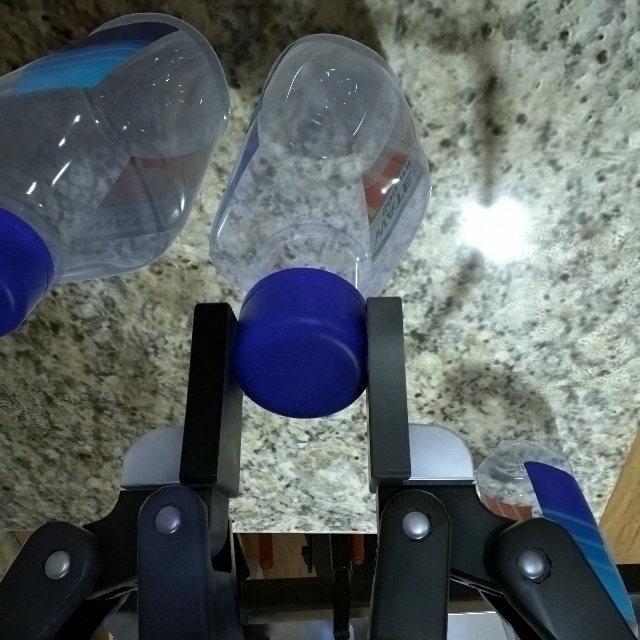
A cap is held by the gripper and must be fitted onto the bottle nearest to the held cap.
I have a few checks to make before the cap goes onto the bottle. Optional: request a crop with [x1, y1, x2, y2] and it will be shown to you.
[190, 180, 420, 410]
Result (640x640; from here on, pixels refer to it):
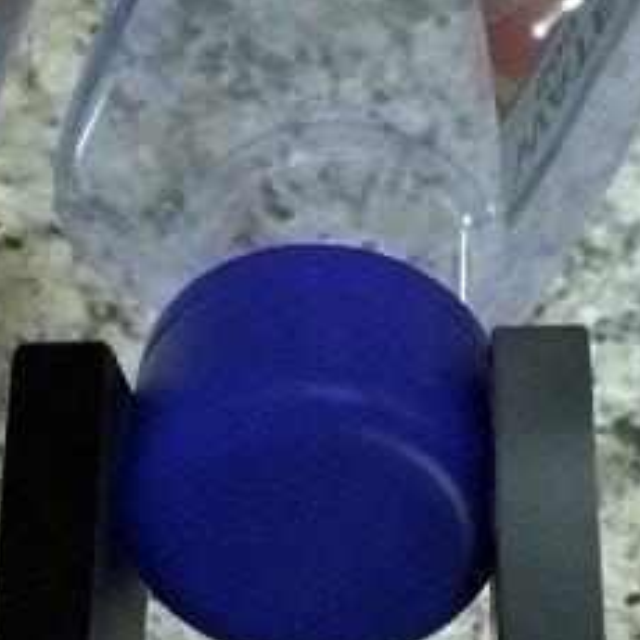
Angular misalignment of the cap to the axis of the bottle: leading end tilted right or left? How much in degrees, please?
1 deg left
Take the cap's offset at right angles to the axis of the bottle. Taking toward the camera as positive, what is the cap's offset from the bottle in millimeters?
2 mm
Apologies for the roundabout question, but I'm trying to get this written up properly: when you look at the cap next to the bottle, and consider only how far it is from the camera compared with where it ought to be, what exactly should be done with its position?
Move it farther from the camera
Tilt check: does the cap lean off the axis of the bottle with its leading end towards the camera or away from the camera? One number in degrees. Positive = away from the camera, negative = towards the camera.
-1
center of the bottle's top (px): (330, 361)
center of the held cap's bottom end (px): (320, 395)
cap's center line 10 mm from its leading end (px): (314, 473)
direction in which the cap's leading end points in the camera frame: [0.03, -0.62, 0.79]
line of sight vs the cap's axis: 38 deg
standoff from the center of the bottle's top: 8 mm
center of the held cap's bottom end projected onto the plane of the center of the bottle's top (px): (326, 340)
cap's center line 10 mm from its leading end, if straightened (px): (313, 472)
